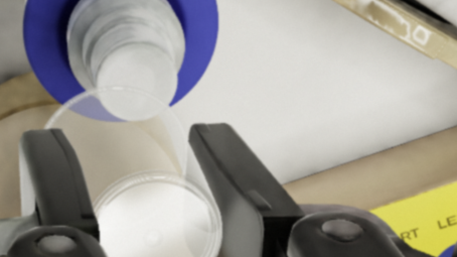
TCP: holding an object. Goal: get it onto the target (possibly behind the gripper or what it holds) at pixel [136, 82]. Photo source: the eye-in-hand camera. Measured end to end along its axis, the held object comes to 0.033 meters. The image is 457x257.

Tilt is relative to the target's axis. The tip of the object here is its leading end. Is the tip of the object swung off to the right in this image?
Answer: No.

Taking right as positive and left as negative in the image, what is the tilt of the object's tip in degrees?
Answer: -6.8°

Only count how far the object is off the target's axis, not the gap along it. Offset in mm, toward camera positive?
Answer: -1 mm

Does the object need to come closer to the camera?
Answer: Yes.

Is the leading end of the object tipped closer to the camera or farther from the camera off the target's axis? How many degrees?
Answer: Closer, 2.8°

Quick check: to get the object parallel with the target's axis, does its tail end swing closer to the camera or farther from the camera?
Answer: Closer

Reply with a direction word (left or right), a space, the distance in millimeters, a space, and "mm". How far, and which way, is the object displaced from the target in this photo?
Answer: left 8 mm

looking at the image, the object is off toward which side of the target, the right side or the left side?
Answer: the left side
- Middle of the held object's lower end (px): [111, 158]
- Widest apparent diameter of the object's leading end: 156 px
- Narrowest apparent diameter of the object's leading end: 142 px
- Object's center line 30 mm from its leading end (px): [148, 229]
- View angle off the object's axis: 23.4°
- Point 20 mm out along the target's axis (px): [144, 110]
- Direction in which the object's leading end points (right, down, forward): [-0.05, -0.33, 0.94]
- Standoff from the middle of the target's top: 39 mm
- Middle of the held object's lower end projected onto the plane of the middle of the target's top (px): [101, 96]
